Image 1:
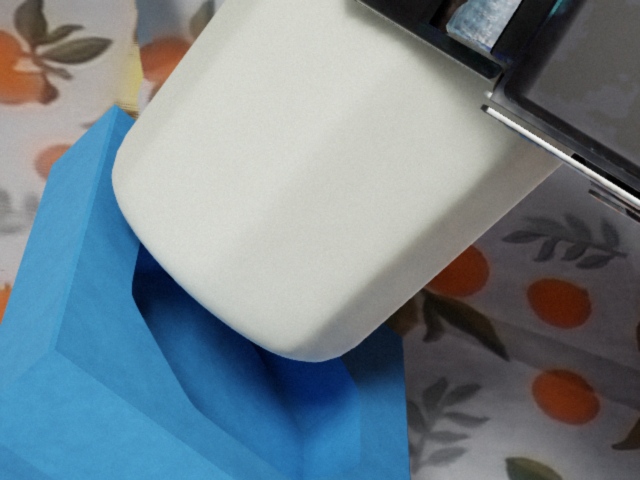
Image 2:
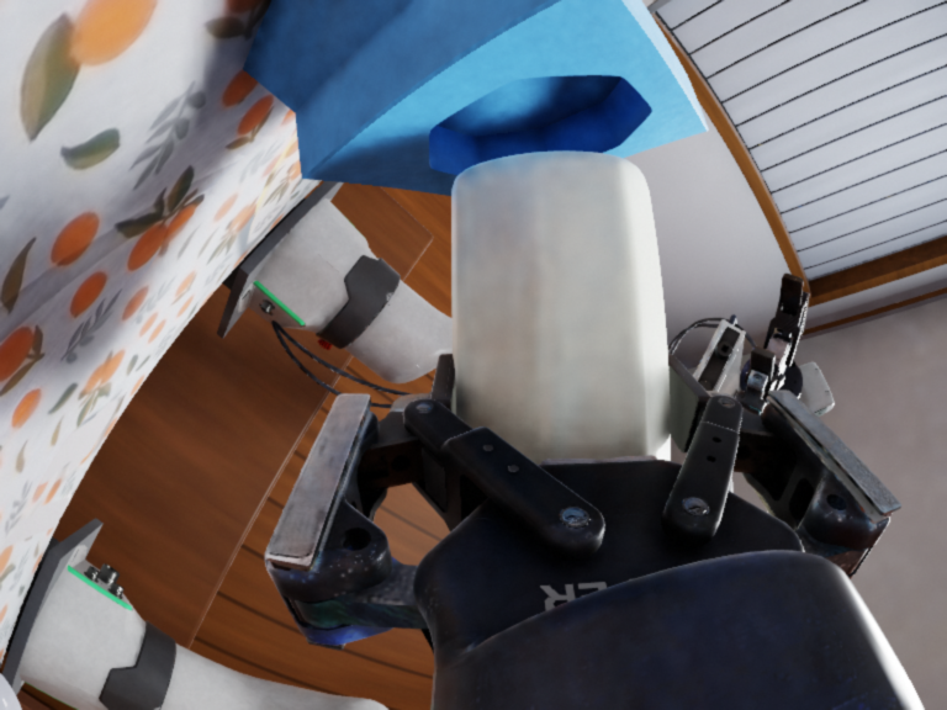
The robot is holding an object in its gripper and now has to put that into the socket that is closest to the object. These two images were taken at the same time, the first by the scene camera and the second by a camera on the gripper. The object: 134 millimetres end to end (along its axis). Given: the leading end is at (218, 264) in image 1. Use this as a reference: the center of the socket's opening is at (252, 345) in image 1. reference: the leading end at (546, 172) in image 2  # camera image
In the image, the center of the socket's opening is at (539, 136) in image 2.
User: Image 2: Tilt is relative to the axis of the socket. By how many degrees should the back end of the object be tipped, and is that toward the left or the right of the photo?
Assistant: 9°, toward the right.
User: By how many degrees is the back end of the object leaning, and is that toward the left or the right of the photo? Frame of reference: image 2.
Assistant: 9°, toward the left.
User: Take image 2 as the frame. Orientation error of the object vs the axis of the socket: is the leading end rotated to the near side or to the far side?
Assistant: near side
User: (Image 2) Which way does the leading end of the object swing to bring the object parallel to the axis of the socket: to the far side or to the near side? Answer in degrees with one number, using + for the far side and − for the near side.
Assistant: 7
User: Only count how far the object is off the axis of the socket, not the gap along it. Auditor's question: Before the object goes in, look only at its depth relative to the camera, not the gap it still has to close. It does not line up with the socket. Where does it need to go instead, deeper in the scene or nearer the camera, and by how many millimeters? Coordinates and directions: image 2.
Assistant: Nearer the camera, 19.1 mm
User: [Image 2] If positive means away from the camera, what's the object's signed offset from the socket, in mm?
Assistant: +19.1 mm
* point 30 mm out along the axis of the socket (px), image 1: (346, 267)
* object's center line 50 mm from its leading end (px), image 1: (367, 102)
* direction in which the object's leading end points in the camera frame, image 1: [-0.66, 0.71, 0.24]
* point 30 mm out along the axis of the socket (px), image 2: (563, 225)
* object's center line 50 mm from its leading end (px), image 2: (556, 313)
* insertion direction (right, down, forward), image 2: [-0.21, -0.98, -0.04]
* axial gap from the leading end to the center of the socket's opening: 6.0 mm
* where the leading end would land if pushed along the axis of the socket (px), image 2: (542, 157)
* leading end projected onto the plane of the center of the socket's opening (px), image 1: (201, 279)
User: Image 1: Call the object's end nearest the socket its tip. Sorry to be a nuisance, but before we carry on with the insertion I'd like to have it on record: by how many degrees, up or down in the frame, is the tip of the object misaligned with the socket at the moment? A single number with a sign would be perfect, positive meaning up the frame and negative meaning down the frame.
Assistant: -6°
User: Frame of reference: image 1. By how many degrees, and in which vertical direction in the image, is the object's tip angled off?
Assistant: 6° down
